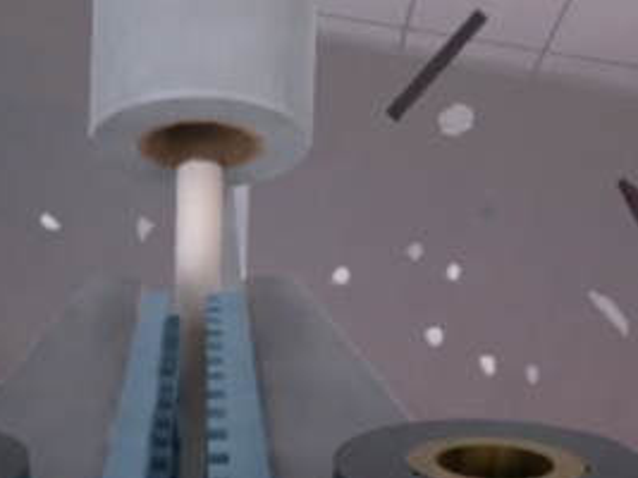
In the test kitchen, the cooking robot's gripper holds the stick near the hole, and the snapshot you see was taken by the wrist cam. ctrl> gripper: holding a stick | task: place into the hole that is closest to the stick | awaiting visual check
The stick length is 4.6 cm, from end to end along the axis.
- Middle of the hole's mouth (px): (199, 146)
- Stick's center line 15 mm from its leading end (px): (196, 327)
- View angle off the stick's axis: 69°

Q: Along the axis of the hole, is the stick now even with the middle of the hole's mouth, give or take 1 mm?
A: Yes
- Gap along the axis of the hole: 0.2 mm
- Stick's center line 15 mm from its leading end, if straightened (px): (194, 326)
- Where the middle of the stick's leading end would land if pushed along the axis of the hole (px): (200, 162)

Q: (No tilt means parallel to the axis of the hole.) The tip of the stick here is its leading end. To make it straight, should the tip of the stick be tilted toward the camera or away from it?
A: The tip should be tilted 2° away from the camera.

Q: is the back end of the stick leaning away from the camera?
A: yes

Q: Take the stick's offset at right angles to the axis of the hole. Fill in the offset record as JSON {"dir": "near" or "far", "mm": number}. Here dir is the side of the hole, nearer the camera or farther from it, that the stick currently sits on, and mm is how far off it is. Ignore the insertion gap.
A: {"dir": "far", "mm": 3.5}

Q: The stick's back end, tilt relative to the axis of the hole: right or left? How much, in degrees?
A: 1° right
